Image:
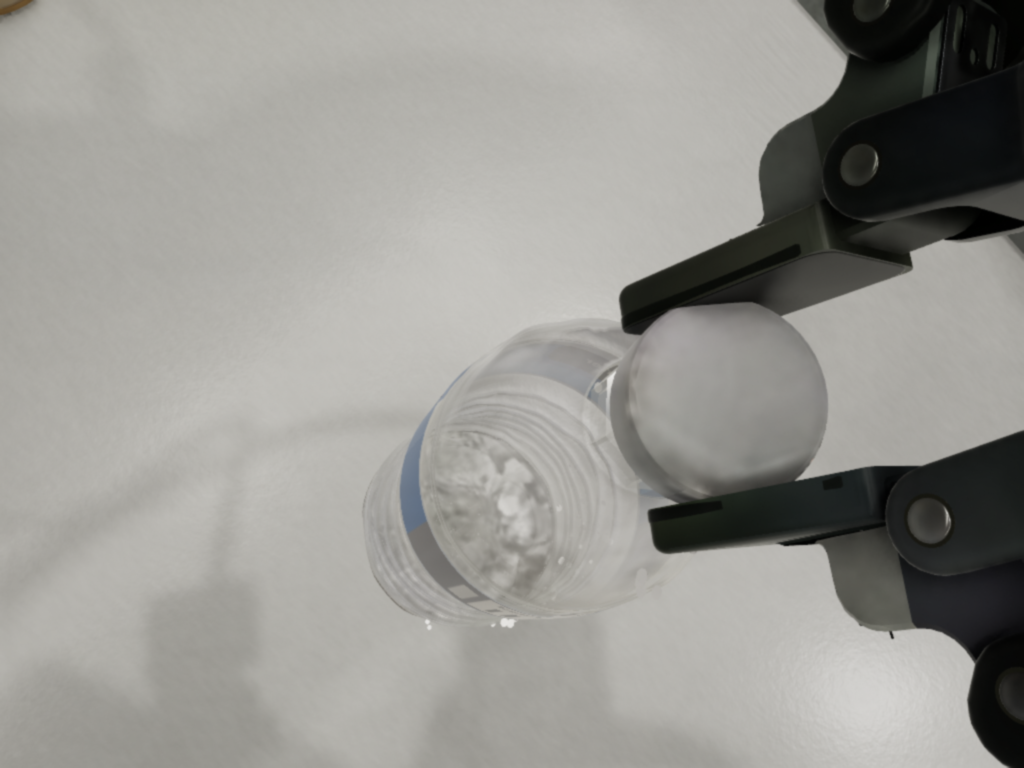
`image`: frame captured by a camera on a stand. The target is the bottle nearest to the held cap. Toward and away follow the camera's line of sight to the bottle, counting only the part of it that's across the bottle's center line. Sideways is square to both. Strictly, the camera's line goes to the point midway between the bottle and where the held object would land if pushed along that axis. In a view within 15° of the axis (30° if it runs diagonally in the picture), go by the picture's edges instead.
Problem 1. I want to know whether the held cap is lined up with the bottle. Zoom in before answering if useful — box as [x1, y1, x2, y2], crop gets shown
[610, 220, 930, 540]
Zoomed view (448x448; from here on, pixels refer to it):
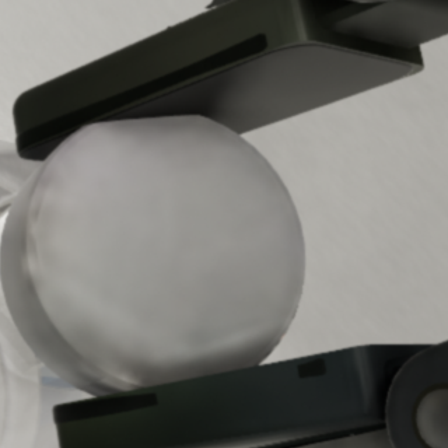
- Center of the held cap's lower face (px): (131, 268)
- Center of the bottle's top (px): (87, 271)
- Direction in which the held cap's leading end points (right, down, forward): [-0.13, 0.22, 0.97]
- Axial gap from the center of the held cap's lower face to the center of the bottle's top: 11.6 mm
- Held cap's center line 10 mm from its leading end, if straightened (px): (172, 247)
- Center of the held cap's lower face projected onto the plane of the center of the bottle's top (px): (88, 289)
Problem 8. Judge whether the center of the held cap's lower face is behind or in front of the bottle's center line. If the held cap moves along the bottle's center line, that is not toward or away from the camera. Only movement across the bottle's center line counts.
In front
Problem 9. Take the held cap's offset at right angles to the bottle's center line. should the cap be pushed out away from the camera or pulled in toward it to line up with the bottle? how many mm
pushed out away from the camera, 0.9 mm
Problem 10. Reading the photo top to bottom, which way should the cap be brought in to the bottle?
Toward the top
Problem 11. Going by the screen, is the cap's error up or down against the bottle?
The error is down on the screen.
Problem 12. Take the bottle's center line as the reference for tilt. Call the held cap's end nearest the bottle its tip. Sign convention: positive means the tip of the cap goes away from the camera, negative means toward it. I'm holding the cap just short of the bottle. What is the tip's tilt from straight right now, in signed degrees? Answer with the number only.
7
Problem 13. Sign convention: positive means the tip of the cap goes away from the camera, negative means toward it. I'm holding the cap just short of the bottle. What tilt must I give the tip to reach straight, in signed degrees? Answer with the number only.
-7
